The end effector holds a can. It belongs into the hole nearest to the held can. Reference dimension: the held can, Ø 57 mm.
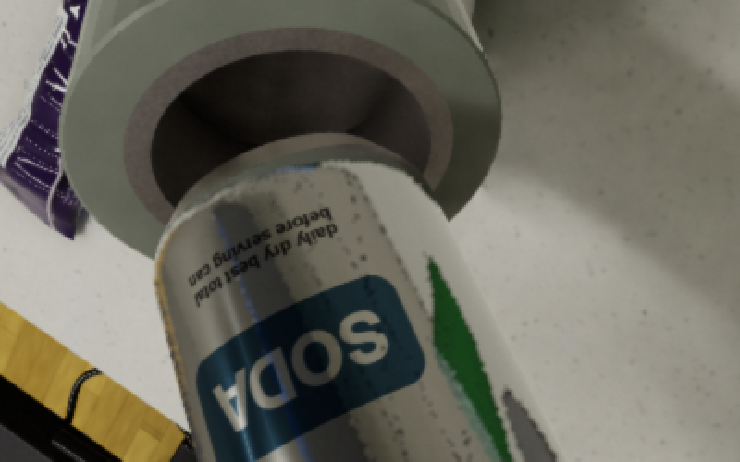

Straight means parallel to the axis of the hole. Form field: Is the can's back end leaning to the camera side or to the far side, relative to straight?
The back end leans 12° to the far side.

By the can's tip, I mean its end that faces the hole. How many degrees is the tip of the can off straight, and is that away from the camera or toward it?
12°, toward the camera
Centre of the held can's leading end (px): (284, 199)
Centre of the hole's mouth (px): (297, 162)
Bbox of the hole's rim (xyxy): [150, 51, 431, 246]
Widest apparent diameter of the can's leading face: 232 px
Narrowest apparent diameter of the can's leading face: 108 px
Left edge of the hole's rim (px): (153, 175)
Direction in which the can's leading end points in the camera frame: [-0.41, -0.80, 0.44]
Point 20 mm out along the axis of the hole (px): (305, 233)
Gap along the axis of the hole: 10.0 mm
